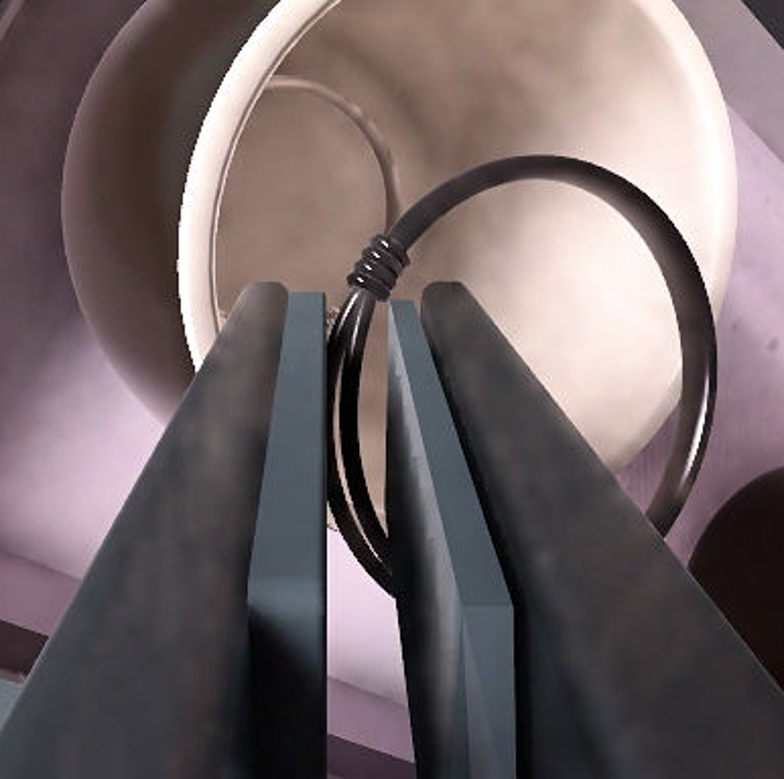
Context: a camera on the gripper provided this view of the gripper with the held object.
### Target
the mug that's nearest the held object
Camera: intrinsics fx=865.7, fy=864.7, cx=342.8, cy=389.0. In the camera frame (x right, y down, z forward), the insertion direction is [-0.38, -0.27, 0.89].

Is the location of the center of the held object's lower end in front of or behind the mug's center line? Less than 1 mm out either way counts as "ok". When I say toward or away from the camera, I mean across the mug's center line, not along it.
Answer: In front
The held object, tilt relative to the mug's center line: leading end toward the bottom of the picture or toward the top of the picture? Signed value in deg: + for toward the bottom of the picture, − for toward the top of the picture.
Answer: +9.3
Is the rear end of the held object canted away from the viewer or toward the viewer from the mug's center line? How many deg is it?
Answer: 2.3° away
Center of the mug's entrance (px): (496, 261)
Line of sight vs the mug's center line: 33.3°
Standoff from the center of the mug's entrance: 16 mm
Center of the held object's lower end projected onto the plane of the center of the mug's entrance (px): (442, 363)
